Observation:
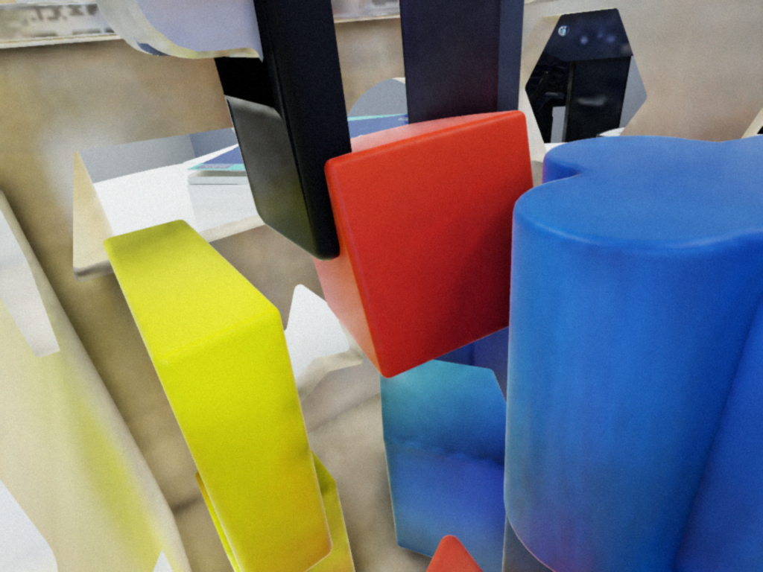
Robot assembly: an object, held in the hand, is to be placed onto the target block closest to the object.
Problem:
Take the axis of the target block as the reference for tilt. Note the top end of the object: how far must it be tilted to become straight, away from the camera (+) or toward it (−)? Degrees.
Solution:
-3°
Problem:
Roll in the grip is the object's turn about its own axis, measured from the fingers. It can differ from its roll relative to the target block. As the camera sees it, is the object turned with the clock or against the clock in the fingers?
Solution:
with
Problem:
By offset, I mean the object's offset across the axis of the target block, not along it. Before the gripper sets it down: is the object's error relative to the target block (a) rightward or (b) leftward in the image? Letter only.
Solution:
b
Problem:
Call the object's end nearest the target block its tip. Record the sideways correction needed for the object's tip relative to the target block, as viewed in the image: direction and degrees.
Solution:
Left, 7°
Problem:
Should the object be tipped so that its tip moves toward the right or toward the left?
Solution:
Its tip should move toward the left.
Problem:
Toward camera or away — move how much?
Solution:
7.9 mm away from the camera.
